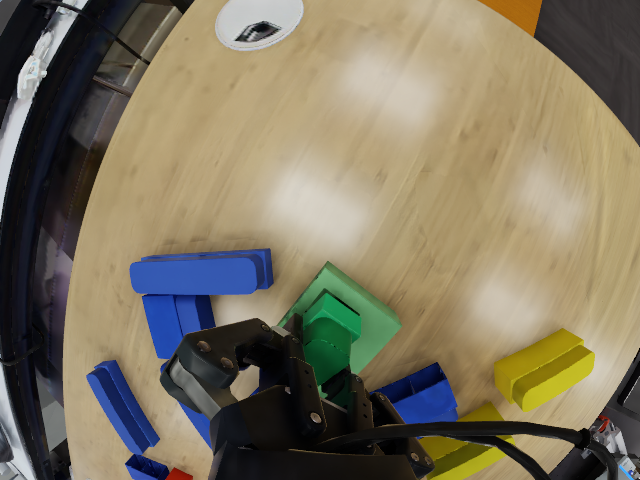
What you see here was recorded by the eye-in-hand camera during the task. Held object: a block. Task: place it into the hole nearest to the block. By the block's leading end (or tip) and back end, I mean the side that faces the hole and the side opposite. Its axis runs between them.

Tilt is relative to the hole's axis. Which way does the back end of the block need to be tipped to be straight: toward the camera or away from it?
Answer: The back end needs to be tipped toward the camera.
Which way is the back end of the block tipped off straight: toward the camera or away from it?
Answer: The back end is tipped away from the camera.
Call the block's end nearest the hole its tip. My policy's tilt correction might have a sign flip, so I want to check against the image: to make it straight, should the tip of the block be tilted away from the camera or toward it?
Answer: The tip should be tilted away from the camera.
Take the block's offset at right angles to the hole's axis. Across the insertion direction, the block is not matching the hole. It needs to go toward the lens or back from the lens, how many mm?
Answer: Back from the lens, 6.5 mm.
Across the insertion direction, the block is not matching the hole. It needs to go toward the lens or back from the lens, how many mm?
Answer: Back from the lens, 6.5 mm.
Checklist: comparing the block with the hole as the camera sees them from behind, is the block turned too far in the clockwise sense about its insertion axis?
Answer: Yes
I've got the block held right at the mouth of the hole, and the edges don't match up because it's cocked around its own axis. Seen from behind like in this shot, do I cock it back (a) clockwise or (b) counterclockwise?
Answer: b
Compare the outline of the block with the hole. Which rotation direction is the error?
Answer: Clockwise
